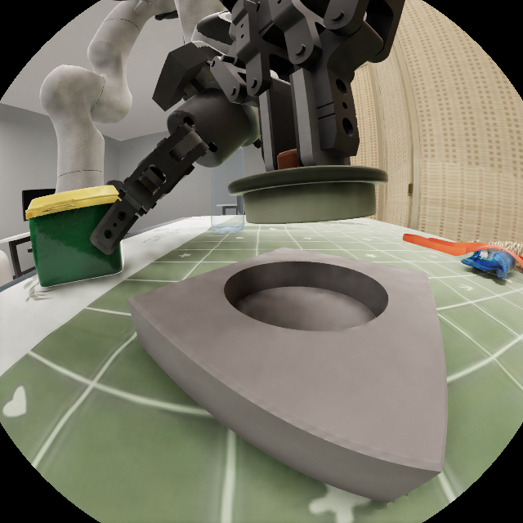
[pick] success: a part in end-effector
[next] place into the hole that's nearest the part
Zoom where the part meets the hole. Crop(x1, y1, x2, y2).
crop(120, 150, 420, 450)
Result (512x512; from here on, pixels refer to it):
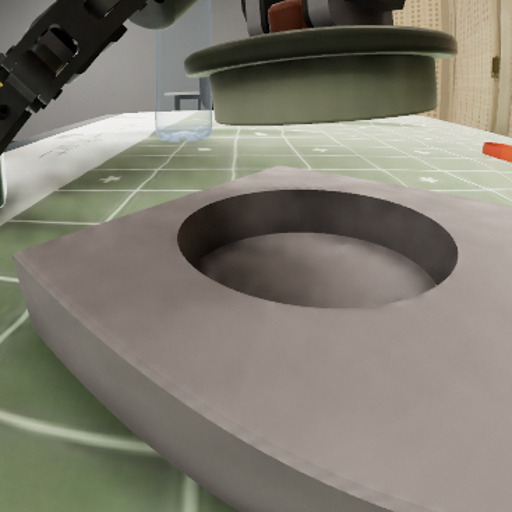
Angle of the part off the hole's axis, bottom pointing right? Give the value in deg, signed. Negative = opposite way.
6.4
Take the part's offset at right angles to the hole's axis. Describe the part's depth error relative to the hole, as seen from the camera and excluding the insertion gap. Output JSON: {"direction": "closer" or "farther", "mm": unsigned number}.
{"direction": "farther", "mm": 5.3}
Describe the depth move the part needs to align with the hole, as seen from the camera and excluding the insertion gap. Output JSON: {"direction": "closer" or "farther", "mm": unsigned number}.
{"direction": "closer", "mm": 5.3}
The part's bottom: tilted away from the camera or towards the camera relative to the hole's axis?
away
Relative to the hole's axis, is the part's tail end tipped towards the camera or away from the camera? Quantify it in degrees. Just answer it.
towards, 1.8°
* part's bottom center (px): (326, 109)
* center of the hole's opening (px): (319, 228)
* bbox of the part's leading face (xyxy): [215, 100, 437, 126]
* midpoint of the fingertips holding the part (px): (319, 10)
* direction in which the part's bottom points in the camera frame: [0.12, 0.95, 0.28]
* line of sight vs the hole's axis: 68.1°
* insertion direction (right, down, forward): [0.00, 0.96, 0.28]
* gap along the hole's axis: 0.0259 m
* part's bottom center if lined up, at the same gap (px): (325, 111)
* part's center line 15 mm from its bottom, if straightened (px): (326, 42)
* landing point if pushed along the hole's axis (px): (320, 220)
